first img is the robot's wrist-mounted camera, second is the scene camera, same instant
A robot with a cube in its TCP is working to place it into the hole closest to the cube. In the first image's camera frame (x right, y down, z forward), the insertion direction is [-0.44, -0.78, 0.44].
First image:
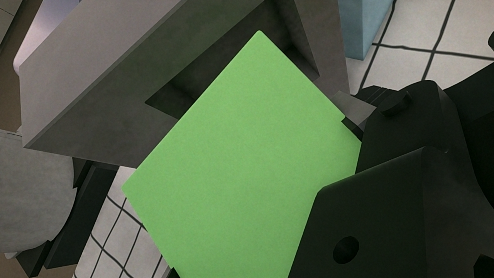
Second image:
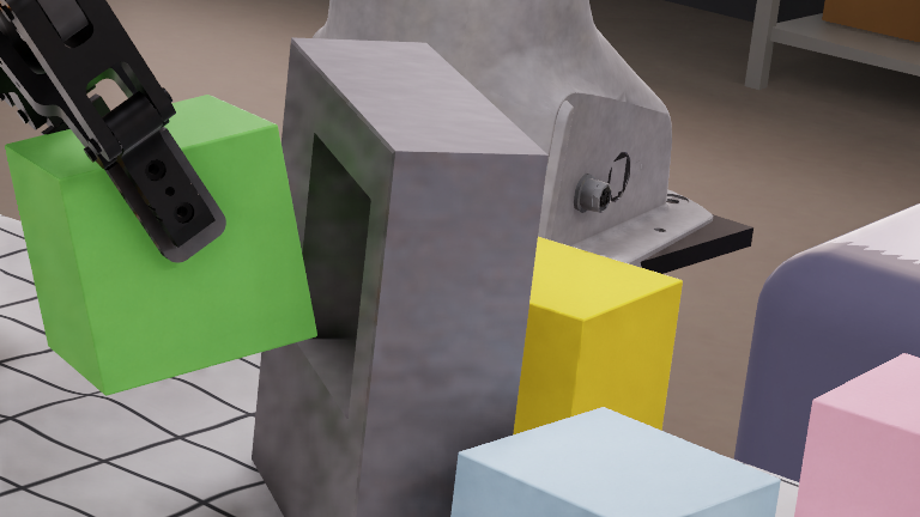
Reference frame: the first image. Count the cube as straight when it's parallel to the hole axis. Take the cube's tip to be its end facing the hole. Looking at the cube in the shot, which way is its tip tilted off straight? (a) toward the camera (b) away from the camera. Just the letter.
a

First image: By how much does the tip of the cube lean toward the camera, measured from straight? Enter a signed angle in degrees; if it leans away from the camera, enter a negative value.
12°

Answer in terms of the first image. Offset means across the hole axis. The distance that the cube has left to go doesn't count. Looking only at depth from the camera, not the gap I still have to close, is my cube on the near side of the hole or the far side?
It's on the near side.

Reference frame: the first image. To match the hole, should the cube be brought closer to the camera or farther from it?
Farther

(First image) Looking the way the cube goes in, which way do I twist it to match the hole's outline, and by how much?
Clockwise, 7°

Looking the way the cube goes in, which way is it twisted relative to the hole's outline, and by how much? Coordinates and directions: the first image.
Counterclockwise, 7°

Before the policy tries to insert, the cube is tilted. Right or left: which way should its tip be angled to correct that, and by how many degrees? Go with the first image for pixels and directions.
Right, 10 degrees

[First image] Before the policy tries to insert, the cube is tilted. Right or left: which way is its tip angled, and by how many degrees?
Left, 10 degrees

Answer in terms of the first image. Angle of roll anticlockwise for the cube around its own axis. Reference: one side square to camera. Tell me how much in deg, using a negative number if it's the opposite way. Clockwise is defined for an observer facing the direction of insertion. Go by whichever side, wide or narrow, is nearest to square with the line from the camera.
19

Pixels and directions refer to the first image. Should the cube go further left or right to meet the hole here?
right

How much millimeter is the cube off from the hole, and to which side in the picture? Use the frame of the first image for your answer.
16.3 mm to the left
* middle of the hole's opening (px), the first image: (248, 87)
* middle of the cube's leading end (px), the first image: (229, 123)
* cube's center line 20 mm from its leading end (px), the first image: (258, 158)
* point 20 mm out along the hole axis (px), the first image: (266, 115)
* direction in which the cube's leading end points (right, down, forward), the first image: [-0.62, -0.75, 0.24]
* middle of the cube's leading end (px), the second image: (262, 212)
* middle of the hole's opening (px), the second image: (330, 272)
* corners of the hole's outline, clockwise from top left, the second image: (314, 131), (371, 199), (347, 420), (294, 338)
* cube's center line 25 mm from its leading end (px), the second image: (189, 231)
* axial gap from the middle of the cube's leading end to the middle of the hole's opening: 20.8 mm
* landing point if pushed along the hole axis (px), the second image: (325, 213)
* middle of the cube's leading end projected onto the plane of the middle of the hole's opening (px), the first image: (211, 90)

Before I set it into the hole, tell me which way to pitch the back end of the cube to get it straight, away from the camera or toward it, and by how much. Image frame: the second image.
Away from the camera by 3°

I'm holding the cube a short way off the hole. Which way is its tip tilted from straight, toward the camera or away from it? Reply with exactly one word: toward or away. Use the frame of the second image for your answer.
away
